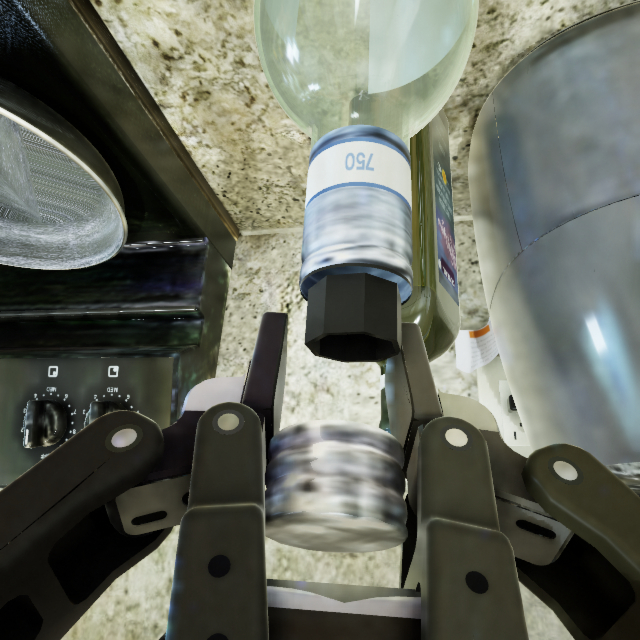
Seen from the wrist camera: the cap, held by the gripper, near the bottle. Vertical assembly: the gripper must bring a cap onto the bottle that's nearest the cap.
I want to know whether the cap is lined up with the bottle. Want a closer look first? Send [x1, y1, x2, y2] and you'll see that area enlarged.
[180, 260, 480, 560]
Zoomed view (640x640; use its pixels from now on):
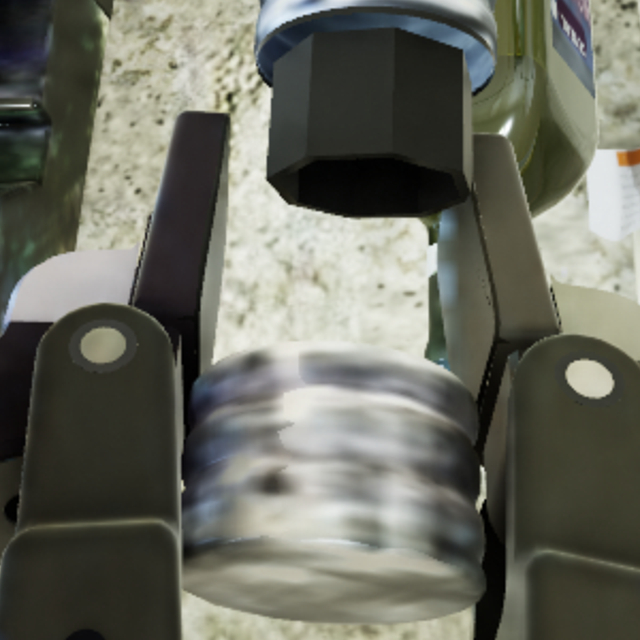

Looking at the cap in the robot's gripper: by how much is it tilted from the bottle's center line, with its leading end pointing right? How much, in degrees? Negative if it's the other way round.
0

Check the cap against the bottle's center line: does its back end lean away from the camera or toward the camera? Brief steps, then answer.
If it were straight, the cap would be seen about 83° from end-on
It's seen about 67° from end-on
Its back end leans 83 - 67 = 16° toward the camera, so its leading end points away from the camera
Answer: Toward

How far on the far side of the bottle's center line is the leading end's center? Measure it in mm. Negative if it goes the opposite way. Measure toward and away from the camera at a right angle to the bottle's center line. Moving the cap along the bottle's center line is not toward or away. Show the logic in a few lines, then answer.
Leading end at (332, 402), bottle at (370, 188)
Gap along the axis ≈ 24.5 mm
Pushed straight on, it lands at (342, 179)
Its miss has a component of 8.8 px toward the camera
Scale that way ≈ 2.87 px/mm
Offset = 8.8 / 2.87 = 3.1 mm
Answer: -3.1

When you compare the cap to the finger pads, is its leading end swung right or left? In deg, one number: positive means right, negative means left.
0
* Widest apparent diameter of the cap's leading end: 287 px
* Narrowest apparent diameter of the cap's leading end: 115 px
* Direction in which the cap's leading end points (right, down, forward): [0.06, -0.79, 0.62]
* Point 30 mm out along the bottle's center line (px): (362, 461)
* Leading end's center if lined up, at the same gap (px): (364, 407)
